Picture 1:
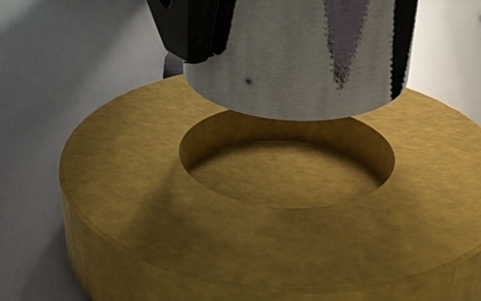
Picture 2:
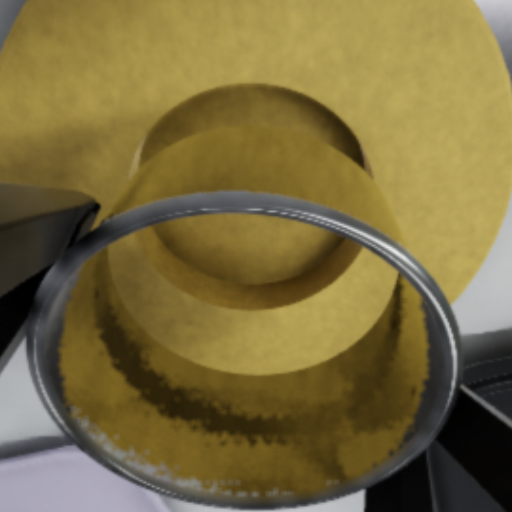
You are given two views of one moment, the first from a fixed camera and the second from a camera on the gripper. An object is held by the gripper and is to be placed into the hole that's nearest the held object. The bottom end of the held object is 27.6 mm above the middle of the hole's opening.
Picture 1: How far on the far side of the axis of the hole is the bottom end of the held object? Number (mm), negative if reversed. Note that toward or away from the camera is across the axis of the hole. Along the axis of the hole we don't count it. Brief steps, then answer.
Picture 1: leading end at (294, 67), hole at (286, 149)
Picture 2: leading end at (252, 272), hole at (250, 212)
Let g be the gap along the axis, d the offset away from picture 1's camera, and s the offset to the right in picture 1
s ≈ 1.1 mm
In picture 1 it looks 24.3 mm out along the axis: 0.88 g + 0.48 d = 24.3
In picture 2 it looks 0.7 mm across the axis (right is positive): 0.92 d + 0.39 s = 0.7
Solving: g = 27.5 mm, d = 0.3 mm
Answer: 0.3

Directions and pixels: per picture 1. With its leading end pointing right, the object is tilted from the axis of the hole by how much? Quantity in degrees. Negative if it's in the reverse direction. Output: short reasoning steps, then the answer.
Leading end at (294, 67)
10 mm back along its center line: (296, 35)
If it were straight, that would be at (296, 34)
The difference has a component of 0.3 px left
At about 3.49 px/mm, that's 0.3 / 3.49 = 0.1 mm
Its back end leans asin(0.1 / 10) = 1° that way, so its leading end points right
Answer: 1

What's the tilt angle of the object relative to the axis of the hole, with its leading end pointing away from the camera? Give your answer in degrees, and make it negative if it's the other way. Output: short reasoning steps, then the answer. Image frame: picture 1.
If it were straight, the object would be seen about 67° from end-on
It's seen about 65° from end-on
Its back end leans 67 - 65 = 2° towards the camera, so its leading end points away from the camera
Answer: 2

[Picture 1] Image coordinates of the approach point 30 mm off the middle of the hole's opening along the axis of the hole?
(291, 59)

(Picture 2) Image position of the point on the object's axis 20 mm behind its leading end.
(246, 330)

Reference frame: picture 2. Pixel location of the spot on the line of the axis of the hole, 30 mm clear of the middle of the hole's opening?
(249, 274)

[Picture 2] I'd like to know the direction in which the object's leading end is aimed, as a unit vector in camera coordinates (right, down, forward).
[0.05, -0.57, 0.82]

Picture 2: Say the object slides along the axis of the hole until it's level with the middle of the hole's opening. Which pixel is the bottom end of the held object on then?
(253, 216)

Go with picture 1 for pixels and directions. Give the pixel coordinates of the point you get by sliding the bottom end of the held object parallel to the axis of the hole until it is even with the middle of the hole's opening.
(290, 149)

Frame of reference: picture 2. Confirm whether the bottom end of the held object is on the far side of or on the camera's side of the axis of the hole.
far side

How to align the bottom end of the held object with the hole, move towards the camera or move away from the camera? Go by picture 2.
towards
